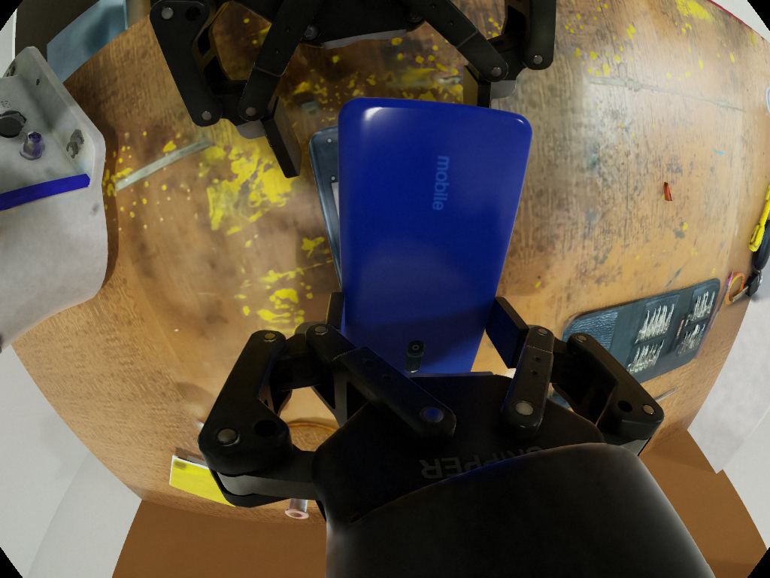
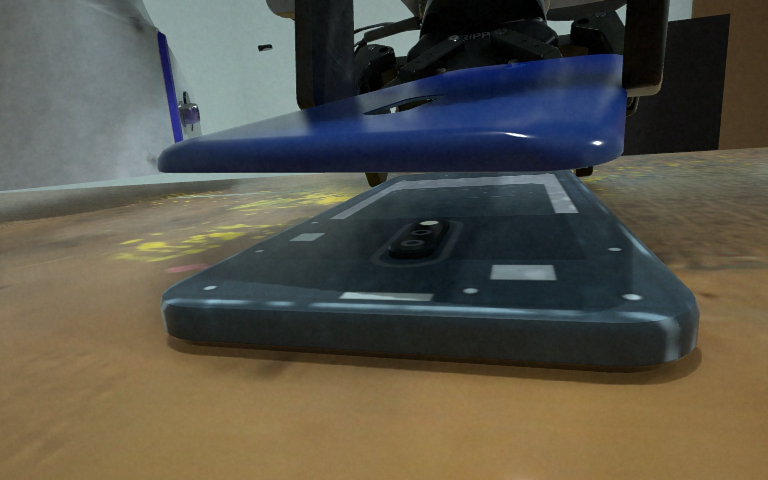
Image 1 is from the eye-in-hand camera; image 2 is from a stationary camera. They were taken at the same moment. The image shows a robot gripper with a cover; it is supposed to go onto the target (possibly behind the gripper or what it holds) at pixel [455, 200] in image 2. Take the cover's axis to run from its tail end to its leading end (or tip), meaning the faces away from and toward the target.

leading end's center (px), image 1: (422, 283)
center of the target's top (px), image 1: (405, 268)
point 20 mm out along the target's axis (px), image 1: (408, 284)
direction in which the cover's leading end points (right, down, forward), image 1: [-0.04, -0.58, 0.81]
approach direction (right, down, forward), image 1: [-0.02, -0.46, 0.89]
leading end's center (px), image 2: (475, 97)
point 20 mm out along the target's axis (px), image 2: (451, 133)
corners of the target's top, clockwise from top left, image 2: (123, 303), (396, 174), (568, 165), (737, 325)
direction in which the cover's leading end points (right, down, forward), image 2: [0.12, 0.92, 0.37]
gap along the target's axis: 29.5 mm
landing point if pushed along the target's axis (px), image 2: (479, 197)
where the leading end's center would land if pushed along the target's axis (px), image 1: (416, 259)
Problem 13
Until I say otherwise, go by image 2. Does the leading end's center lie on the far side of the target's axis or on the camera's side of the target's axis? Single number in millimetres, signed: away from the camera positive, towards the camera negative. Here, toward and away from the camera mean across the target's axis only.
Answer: 3.7
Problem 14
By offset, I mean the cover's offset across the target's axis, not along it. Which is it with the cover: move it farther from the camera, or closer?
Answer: Move it closer to the camera, 3.7 mm.
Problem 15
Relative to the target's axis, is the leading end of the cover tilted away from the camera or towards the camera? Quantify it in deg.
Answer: 8 deg away
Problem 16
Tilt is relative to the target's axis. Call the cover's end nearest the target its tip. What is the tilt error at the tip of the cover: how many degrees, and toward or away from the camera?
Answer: 8° away from the camera
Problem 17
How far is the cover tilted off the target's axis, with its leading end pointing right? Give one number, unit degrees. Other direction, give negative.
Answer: 1
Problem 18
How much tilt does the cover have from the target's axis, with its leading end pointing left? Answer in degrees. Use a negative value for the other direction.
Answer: -1
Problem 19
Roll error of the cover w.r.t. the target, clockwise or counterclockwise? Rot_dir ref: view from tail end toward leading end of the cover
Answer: clockwise
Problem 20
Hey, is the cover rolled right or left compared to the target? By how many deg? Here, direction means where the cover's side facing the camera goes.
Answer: 11 deg left
